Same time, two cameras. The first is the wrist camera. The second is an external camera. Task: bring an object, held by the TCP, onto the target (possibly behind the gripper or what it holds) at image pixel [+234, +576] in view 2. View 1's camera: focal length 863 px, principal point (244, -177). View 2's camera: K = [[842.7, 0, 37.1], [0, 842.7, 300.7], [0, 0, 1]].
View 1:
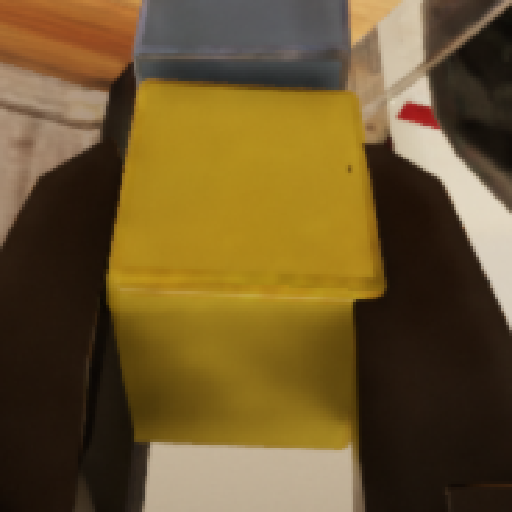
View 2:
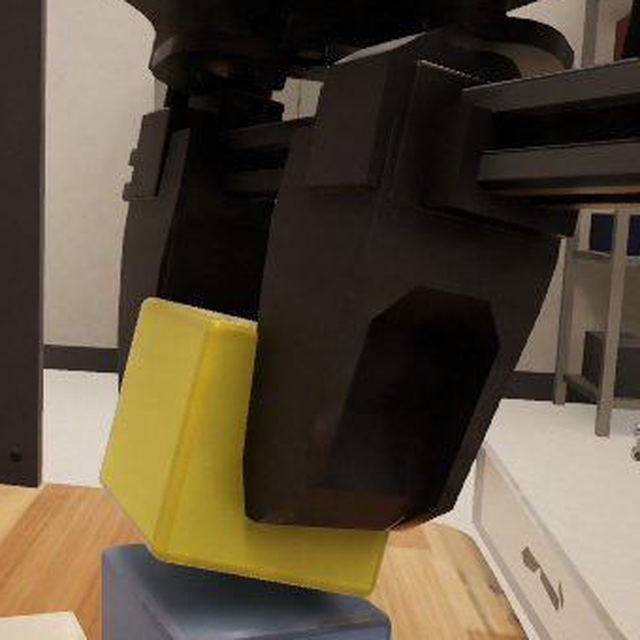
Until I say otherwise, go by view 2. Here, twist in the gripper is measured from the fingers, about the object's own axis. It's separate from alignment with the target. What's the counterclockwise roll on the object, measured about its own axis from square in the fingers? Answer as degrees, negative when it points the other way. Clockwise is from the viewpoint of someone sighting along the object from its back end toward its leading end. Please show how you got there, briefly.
Across its leading end, its midline runs from (119, 518) to (318, 556)
Square in the fingers, that would run from (123, 523) to (311, 550)
So it's rolled about 8° clockwise
Final answer: -8

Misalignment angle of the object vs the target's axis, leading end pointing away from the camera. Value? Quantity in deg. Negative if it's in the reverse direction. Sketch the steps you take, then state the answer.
If it were straight, the object would be seen about 68° from end-on
It's seen about 75° from end-on
Its back end leans 75 - 68 = 7° farther from the camera, so its leading end points closer to the camera
Final answer: -7

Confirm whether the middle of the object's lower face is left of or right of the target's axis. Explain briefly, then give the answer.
Leading end at (221, 537), target at (234, 576)
Gap along the axis ≈ 5.6 mm
Pushed straight on, it lands at (219, 577)
Its miss has a component of 14.5 px left
Scale that way ≈ 7.54 px/mm
Offset = 14.5 / 7.54 = 1.9 mm
Final answer: left

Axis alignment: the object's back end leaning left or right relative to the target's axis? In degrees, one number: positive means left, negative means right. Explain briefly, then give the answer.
Leading end at (221, 537)
10 mm back along its center line: (239, 467)
If it were straight, that would be at (223, 466)
The difference has a component of 16.2 px right
At about 7.65 px/mm, that's 16.2 / 7.65 = 2.1 mm
Its back end leans asin(2.1 / 10) = 12° that way, so its leading end points left
Final answer: -12

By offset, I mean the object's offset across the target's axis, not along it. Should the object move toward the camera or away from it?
away

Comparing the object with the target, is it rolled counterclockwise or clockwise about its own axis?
clockwise

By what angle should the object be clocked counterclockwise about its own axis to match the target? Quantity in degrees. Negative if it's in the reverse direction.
5
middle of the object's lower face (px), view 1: (241, 159)
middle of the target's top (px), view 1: (242, 114)
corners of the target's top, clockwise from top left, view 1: (129, 55), (353, 53), (339, 164), (148, 166)
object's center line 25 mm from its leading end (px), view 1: (241, 338)
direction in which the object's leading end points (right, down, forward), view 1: [-0.01, -0.46, 0.89]
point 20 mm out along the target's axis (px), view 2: (239, 434)
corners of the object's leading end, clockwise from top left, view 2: (94, 483), (273, 519), (376, 603), (151, 562)
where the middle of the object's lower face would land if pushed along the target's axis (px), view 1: (241, 121)

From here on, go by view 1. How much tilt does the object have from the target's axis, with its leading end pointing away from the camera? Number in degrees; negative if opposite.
14

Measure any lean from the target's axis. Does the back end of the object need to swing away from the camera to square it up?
Yes
